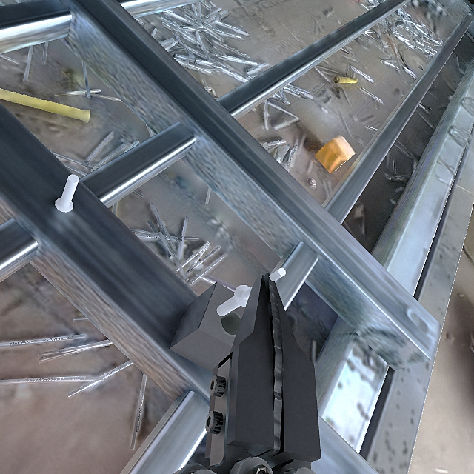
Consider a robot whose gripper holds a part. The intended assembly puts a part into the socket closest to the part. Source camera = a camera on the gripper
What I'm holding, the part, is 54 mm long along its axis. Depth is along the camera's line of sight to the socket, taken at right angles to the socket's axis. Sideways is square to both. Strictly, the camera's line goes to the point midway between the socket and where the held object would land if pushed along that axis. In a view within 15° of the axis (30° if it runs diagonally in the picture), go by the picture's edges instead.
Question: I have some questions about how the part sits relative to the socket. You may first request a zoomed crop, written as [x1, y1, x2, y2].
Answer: [150, 250, 280, 380]
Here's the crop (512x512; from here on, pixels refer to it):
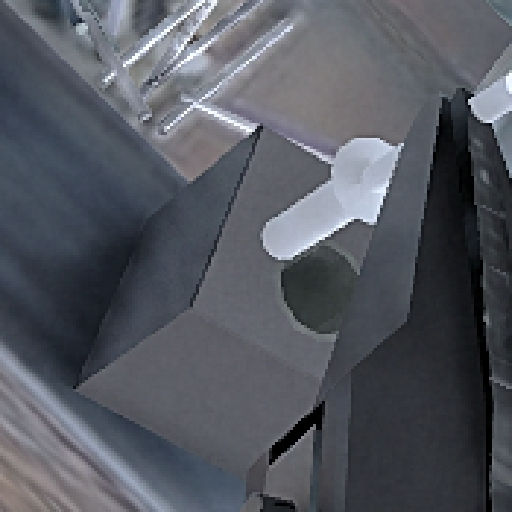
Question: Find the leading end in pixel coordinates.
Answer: (282, 238)
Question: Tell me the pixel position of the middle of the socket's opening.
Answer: (321, 287)
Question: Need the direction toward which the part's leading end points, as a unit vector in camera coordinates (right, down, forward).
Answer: [-0.40, 0.39, 0.83]
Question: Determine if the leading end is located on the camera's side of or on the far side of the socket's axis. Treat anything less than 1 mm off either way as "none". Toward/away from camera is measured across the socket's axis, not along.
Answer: Camera's side
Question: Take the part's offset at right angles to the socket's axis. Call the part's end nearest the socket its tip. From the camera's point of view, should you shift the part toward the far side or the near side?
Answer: The far side
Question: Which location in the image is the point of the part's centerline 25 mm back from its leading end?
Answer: (375, 177)
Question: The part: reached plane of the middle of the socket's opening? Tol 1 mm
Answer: No
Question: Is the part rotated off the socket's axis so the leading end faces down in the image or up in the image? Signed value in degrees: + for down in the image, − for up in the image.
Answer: -1
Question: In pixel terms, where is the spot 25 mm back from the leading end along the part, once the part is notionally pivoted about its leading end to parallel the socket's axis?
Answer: (398, 156)
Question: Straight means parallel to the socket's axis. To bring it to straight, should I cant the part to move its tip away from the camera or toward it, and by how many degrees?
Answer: Tip toward the camera, 8°
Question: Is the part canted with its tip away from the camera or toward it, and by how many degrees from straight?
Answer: Tip away from the camera, 8°
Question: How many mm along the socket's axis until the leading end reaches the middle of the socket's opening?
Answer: 9 mm
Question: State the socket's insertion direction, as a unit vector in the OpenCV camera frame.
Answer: [-0.49, 0.46, 0.74]
